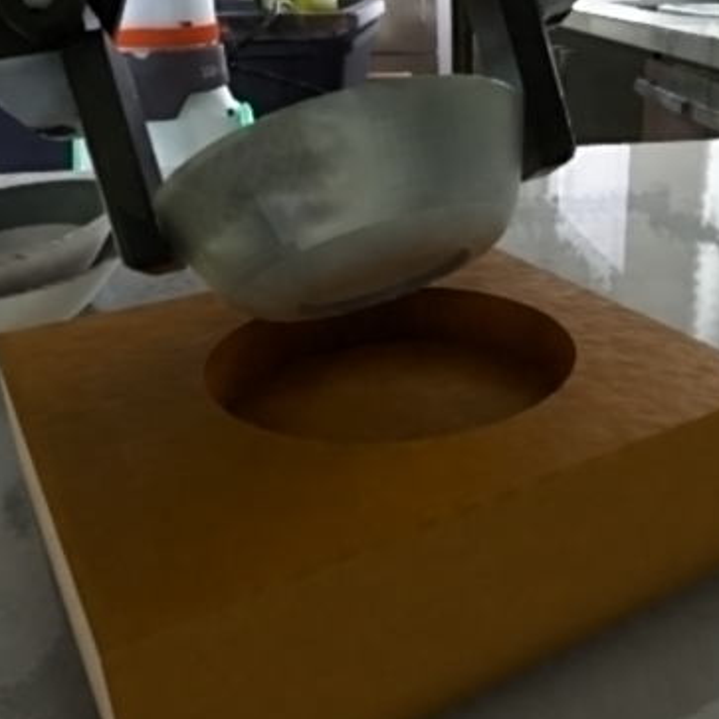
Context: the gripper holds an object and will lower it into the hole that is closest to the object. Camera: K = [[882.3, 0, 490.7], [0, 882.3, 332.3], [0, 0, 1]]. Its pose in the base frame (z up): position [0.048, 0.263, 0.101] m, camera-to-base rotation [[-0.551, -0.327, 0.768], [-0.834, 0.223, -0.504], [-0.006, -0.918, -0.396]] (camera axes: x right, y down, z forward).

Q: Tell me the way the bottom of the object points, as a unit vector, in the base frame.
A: [-0.57, -0.02, -0.82]
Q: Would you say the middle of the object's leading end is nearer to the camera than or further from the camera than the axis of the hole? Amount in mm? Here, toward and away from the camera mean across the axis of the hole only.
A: 0 mm
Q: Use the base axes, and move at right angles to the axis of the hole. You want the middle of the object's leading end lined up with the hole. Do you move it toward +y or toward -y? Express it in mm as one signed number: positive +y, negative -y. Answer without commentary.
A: -1
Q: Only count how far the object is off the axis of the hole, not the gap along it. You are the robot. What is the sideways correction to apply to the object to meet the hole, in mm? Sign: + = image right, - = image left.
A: +1 mm
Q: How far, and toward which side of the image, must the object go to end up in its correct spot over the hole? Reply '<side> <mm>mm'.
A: right 1mm
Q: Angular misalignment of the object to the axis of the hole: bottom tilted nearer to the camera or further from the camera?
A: nearer
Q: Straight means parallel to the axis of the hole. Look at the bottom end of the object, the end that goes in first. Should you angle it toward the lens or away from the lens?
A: away
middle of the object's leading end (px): (385, 283)
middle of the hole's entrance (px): (393, 349)
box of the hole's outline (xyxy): [202, 286, 575, 442]
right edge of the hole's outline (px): (573, 339)
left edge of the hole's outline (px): (205, 360)
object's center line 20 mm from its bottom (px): (348, 181)
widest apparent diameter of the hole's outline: 374 px
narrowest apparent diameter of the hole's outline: 154 px
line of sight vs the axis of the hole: 66°
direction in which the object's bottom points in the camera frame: [0.34, 0.93, -0.10]
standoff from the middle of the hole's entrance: 13 mm
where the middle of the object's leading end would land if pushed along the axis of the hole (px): (388, 351)
